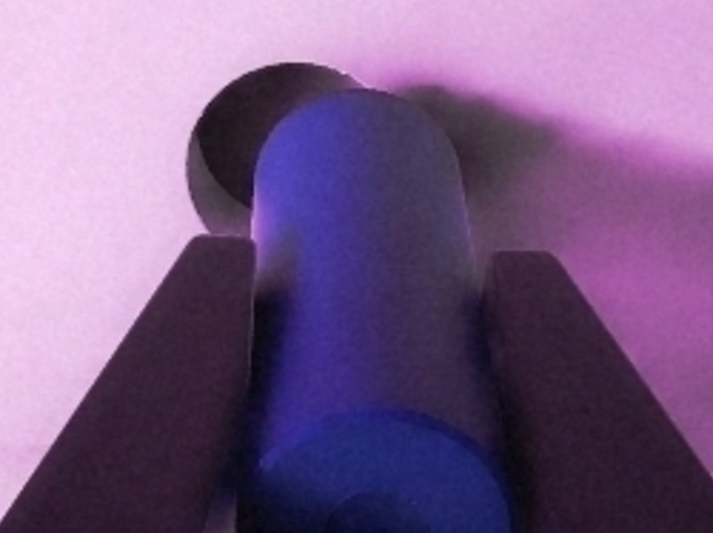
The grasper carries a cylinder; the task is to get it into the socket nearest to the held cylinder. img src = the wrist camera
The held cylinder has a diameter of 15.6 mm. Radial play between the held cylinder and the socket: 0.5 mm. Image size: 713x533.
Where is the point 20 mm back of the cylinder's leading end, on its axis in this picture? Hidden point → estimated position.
(363, 299)
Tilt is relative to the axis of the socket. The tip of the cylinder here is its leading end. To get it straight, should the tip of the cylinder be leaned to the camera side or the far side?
Lean it 7.2° to the far side.
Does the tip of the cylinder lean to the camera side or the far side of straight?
It leans to the camera side, by 7.2°.
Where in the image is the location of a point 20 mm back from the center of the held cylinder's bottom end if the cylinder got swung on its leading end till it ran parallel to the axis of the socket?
(364, 265)
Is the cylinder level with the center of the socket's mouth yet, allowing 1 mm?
No
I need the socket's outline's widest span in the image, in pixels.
216 px
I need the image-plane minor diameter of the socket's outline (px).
206 px
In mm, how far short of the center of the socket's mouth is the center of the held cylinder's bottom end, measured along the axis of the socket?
4.5 mm
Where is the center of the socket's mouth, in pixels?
(295, 168)
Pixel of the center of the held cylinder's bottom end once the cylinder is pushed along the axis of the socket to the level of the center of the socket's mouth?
(355, 165)
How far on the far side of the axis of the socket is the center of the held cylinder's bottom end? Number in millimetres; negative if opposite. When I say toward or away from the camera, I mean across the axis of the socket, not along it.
-0.1
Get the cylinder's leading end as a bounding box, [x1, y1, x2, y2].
[254, 85, 459, 274]
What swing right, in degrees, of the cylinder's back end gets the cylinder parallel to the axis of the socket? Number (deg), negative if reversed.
0.3
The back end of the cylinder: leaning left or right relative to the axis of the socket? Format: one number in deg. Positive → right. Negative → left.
-0.3
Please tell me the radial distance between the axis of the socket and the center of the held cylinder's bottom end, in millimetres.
4.7 mm
